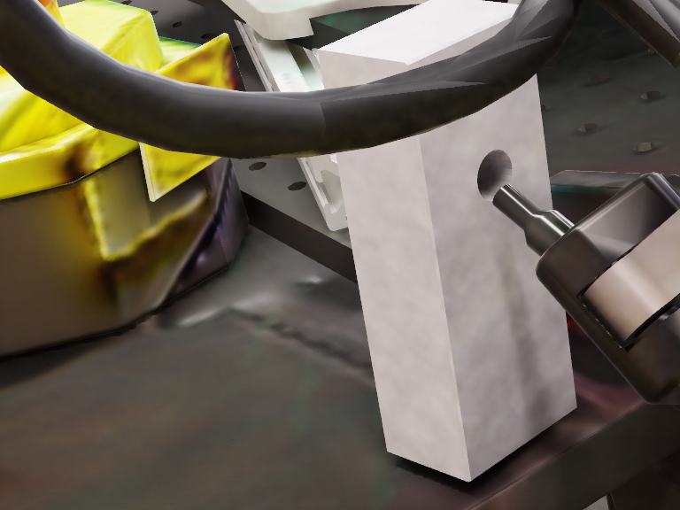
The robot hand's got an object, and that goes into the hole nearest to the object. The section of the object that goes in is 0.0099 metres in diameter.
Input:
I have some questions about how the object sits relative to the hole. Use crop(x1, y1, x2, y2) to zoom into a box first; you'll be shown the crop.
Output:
crop(420, 130, 580, 290)
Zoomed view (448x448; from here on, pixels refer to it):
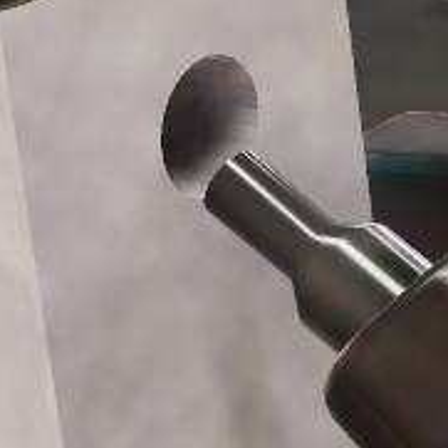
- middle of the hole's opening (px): (210, 126)
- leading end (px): (232, 182)
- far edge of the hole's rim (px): (256, 136)
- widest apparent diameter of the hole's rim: 147 px
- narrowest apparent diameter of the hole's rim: 95 px
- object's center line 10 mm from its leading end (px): (319, 255)
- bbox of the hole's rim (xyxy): [160, 53, 258, 199]
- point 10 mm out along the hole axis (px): (306, 146)
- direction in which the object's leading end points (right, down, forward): [-0.63, -0.58, 0.52]
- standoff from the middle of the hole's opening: 4.5 mm
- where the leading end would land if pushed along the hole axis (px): (188, 173)
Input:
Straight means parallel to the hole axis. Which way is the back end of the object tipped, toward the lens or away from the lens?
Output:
Away from the lens
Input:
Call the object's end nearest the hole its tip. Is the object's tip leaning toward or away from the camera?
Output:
It's leaning toward the camera.
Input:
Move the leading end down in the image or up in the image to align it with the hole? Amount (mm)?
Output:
up, 3.9 mm
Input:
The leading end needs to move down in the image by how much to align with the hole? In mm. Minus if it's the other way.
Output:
-3.9
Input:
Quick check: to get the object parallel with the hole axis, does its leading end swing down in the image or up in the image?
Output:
down
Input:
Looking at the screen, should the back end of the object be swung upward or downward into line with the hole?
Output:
upward
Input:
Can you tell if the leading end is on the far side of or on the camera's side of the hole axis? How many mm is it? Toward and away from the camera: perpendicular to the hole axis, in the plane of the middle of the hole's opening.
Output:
camera's side, 1.4 mm
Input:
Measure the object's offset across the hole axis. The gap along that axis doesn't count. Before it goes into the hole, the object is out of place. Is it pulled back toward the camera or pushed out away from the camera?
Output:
Pulled back
